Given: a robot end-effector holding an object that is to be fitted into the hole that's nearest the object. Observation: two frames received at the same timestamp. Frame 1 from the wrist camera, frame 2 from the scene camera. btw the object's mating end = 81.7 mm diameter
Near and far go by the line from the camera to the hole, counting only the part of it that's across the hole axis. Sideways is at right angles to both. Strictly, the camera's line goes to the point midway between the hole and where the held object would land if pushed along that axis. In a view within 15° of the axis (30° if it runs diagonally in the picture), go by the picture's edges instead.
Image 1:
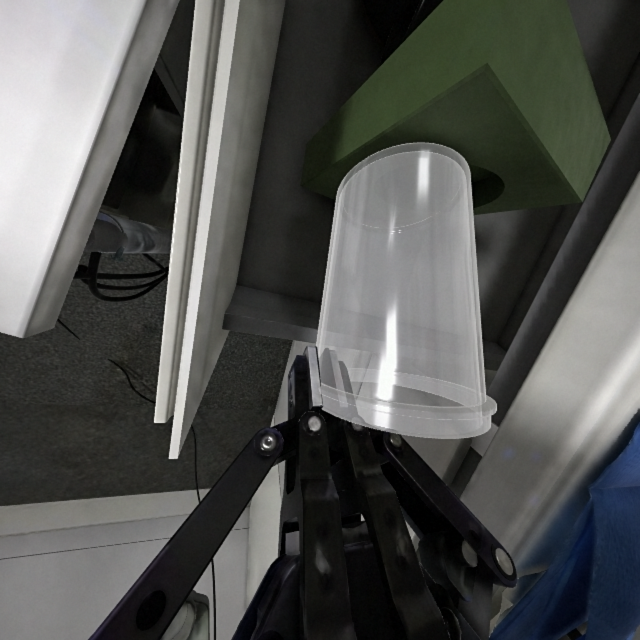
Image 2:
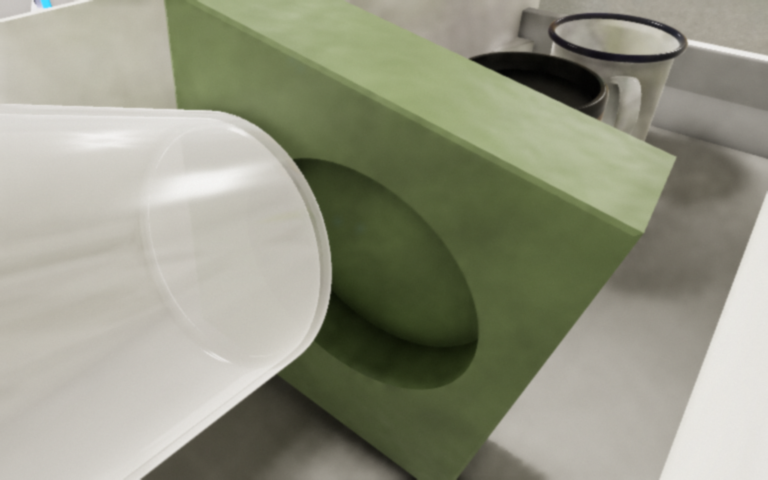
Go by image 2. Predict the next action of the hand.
Tilt the object's rear end 12° down in the image and 16° away from the camera, pivoting on its leading end. Shift the object 33 mm down in the image and 14 mm towards the camera. Then guide it straight in.
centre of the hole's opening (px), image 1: [431, 193]
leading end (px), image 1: [396, 198]
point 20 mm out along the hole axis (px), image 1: [422, 221]
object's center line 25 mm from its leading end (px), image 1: [394, 234]
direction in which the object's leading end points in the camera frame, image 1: [0.07, -0.99, 0.08]
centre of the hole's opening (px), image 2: [350, 285]
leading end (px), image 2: [227, 245]
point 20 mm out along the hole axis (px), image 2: [308, 327]
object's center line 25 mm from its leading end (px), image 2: [155, 269]
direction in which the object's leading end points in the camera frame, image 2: [0.51, -0.24, 0.83]
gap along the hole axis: 15 mm
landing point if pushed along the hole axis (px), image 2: [261, 220]
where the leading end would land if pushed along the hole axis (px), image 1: [402, 172]
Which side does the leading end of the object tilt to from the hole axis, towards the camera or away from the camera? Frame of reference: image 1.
away
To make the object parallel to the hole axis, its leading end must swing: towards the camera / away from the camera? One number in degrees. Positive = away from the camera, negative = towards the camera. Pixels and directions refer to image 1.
-16
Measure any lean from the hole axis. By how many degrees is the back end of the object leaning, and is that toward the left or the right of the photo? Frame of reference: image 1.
12°, toward the right.
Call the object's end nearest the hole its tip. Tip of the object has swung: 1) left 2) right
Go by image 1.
1
